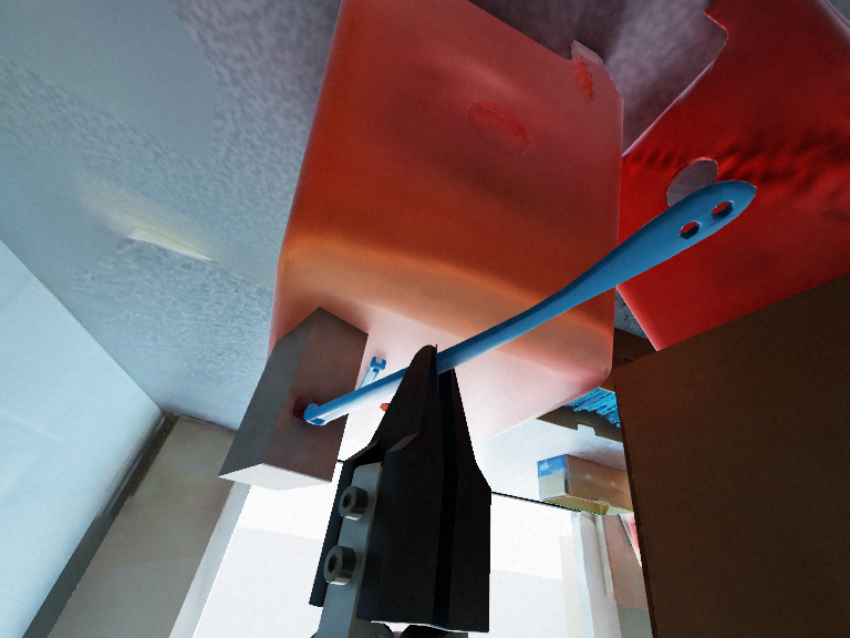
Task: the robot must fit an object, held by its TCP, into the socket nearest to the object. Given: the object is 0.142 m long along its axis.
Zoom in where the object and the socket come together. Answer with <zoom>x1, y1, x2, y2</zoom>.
<zoom>270, 350, 390, 470</zoom>
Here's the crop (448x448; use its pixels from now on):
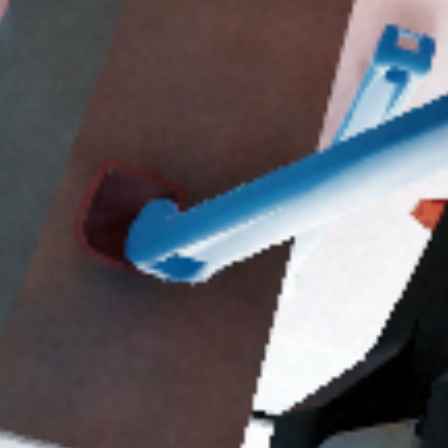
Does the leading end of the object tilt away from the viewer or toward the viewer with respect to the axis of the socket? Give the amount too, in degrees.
6° toward
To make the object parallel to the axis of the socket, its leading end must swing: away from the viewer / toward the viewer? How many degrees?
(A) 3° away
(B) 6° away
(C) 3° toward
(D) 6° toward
B
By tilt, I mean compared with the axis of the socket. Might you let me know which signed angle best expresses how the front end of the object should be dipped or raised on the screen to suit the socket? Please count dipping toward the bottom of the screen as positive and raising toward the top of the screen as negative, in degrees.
-3°
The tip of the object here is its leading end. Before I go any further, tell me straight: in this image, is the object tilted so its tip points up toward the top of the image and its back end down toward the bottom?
No
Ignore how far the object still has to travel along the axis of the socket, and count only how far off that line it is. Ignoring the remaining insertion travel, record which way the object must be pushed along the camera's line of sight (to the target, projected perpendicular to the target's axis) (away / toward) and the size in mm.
Toward, 0.8 mm
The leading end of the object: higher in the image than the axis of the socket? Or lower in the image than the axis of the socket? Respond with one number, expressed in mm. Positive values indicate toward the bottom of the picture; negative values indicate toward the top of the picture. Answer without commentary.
4.2
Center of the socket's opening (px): (131, 219)
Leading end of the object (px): (157, 251)
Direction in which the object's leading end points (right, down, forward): [-0.72, 0.44, 0.54]
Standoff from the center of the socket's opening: 1.3 mm
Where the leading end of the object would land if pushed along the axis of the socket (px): (152, 254)
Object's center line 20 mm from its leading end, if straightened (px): (255, 211)
